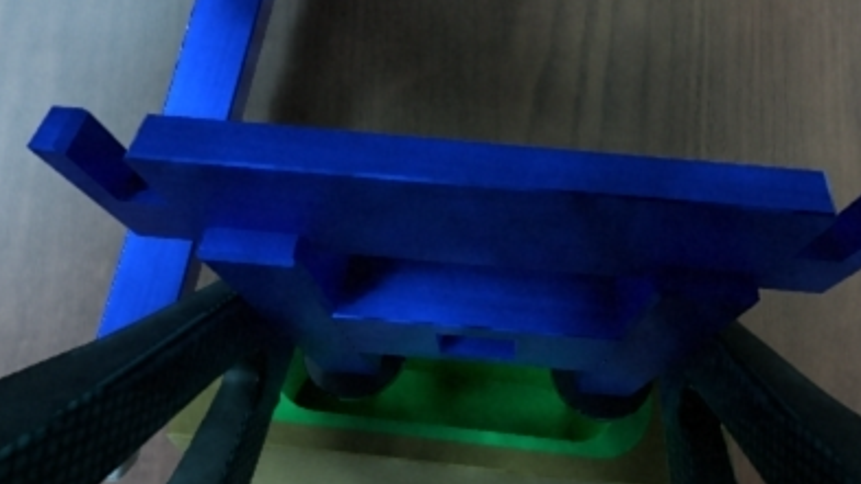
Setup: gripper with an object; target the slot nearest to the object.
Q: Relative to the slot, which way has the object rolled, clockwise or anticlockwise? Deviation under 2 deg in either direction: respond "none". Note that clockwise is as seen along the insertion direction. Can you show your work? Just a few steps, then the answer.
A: Across its leading end, its midline runs from (308, 342) to (649, 371)
Matched to the slot, that would run from (308, 341) to (649, 372)
So it's rolled about 0°
Answer: none
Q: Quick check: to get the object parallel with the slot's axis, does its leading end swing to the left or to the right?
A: left
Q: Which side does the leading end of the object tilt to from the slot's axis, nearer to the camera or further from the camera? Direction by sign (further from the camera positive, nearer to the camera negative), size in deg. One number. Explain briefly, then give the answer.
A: If it were straight, the object would be seen about 24° from end-on
It's seen about 12° from end-on
Its back end leans 24 - 12 = 12° nearer to the camera, so its leading end points further from the camera
Answer: 12
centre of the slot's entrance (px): (453, 367)
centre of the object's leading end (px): (479, 357)
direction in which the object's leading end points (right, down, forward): [-0.05, 0.53, 0.85]
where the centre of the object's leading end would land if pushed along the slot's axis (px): (474, 369)
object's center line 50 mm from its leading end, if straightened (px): (530, 224)
